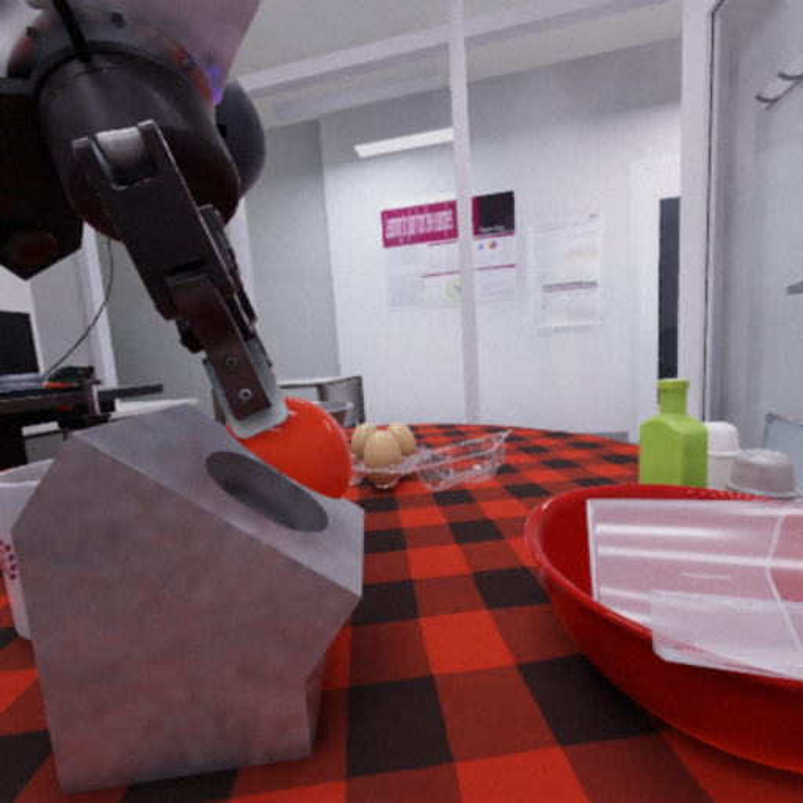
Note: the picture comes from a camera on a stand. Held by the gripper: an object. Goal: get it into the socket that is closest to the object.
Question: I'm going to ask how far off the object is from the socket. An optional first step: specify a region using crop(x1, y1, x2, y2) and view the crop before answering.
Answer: crop(130, 330, 390, 590)
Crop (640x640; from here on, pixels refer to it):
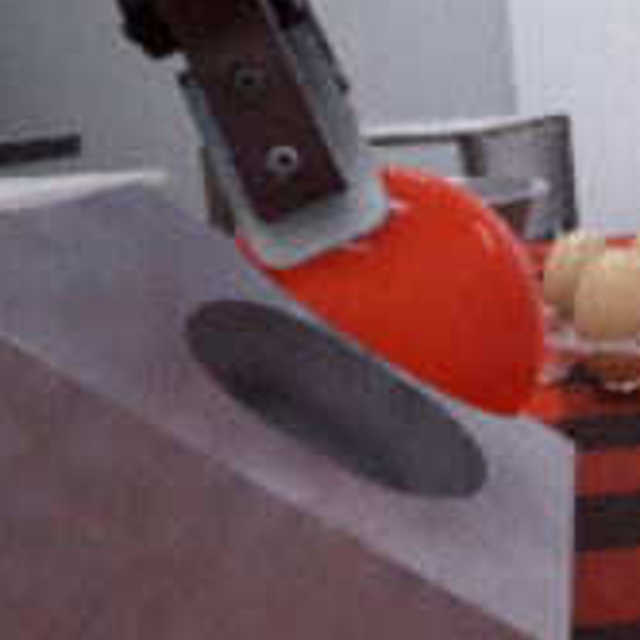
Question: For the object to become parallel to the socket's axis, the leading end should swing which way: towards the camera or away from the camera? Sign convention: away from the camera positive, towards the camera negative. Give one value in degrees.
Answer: 8
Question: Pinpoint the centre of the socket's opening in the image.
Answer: (343, 397)
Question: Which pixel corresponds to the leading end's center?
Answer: (380, 327)
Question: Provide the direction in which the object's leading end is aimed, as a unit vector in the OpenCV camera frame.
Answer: [-0.56, 0.82, -0.08]
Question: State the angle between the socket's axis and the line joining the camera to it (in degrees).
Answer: 66°
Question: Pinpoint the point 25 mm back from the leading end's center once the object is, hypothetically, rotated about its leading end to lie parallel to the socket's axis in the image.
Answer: (454, 214)
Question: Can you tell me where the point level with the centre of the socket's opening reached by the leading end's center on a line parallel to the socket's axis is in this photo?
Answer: (334, 396)
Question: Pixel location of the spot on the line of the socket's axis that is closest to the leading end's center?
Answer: (389, 328)
